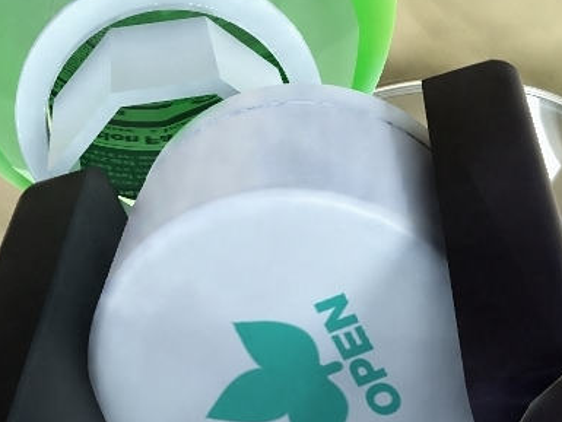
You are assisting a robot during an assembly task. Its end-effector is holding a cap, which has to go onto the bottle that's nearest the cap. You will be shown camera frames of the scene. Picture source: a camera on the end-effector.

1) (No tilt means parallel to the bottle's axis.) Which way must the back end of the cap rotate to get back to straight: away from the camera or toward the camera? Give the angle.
Away from the camera, 3°
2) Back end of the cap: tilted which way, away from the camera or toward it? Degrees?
Toward the camera, 3°
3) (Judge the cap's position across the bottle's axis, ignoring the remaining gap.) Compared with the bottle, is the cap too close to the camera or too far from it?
Too far
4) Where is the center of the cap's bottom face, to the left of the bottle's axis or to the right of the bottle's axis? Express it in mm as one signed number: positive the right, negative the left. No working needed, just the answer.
10
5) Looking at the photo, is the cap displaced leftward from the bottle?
No
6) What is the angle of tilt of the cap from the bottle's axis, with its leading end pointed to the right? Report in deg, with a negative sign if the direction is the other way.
11
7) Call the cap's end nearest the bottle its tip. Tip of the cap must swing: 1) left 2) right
1
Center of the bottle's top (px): (183, 200)
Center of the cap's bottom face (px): (308, 242)
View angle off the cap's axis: 29°
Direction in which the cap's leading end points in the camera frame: [0.04, -0.38, 0.92]
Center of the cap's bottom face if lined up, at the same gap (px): (189, 246)
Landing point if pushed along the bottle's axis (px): (294, 197)
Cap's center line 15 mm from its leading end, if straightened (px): (339, 341)
